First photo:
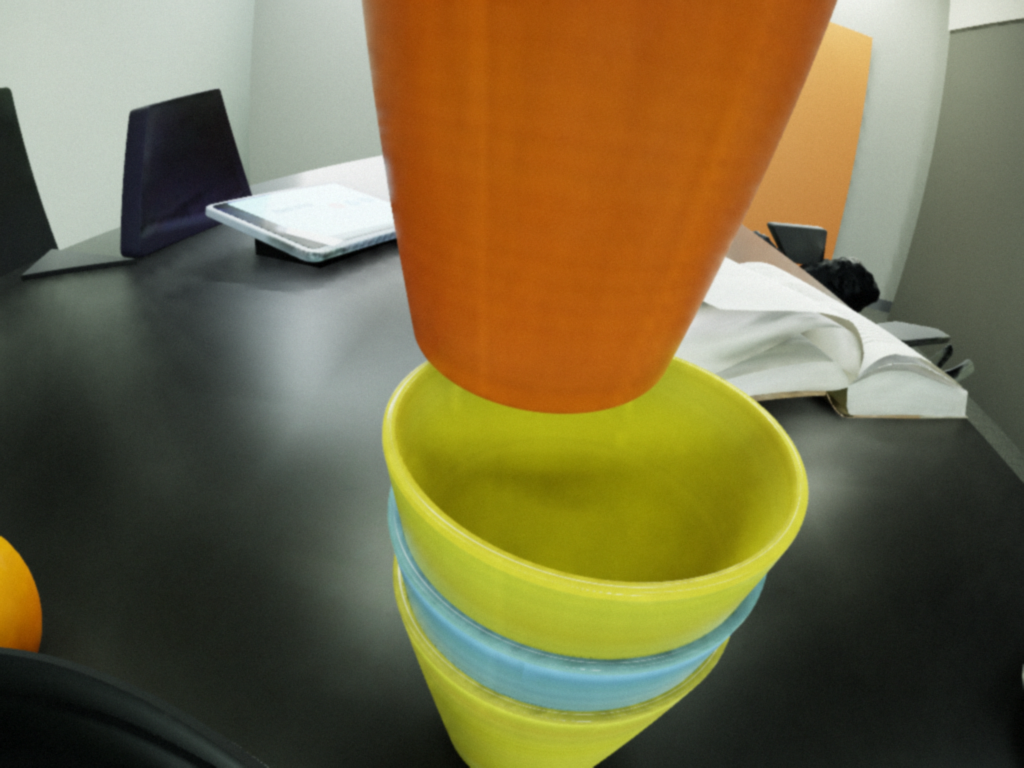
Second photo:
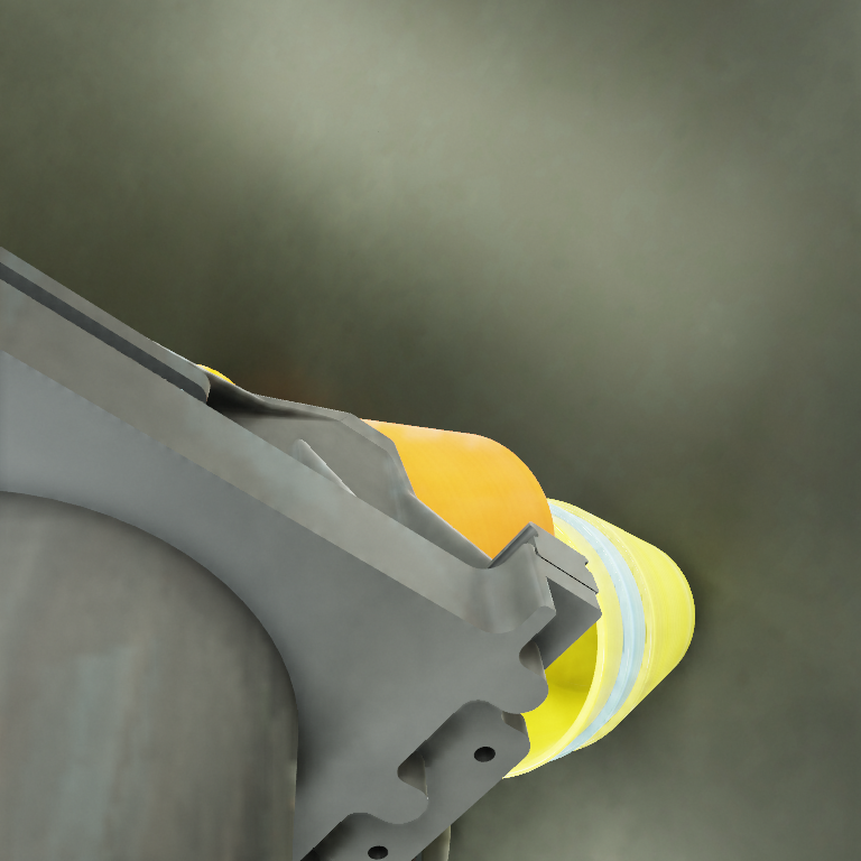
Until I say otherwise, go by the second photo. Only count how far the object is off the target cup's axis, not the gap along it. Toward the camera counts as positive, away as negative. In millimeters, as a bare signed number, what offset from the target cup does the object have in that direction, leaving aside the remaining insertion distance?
4.0
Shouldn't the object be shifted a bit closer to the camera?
No
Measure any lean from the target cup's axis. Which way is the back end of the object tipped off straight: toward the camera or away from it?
The back end is tipped away from the camera.
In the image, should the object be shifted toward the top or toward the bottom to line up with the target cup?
Toward the bottom
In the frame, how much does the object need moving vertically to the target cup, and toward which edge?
27.4 mm, toward the bottom edge
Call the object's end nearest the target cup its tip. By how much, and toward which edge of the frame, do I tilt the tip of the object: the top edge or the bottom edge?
9° toward the bottom edge
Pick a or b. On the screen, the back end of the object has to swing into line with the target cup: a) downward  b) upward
b
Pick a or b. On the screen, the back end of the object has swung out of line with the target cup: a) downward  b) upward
a
